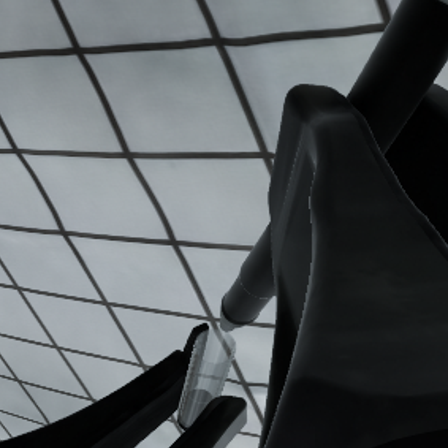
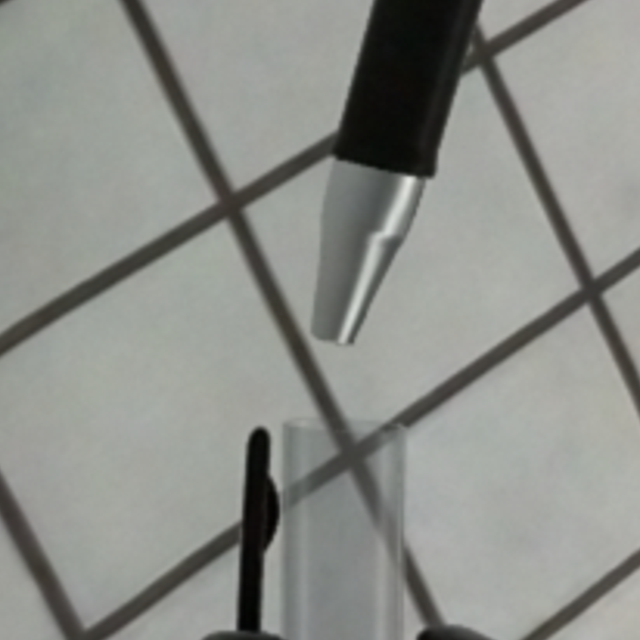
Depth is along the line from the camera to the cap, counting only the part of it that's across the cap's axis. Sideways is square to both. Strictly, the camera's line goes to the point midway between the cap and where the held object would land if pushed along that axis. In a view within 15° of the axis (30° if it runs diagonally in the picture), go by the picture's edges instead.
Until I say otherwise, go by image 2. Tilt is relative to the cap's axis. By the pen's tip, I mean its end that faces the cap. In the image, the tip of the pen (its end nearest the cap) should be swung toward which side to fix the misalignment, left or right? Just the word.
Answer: right
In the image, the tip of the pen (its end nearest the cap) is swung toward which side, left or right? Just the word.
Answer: left
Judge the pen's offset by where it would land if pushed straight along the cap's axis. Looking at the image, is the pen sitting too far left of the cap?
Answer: Yes
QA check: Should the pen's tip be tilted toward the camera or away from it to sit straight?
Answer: The tip should be tilted 4° toward the camera.
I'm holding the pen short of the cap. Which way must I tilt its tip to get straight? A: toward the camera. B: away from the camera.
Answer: A
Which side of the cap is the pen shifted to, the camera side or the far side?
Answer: The far side, 2.5 mm.
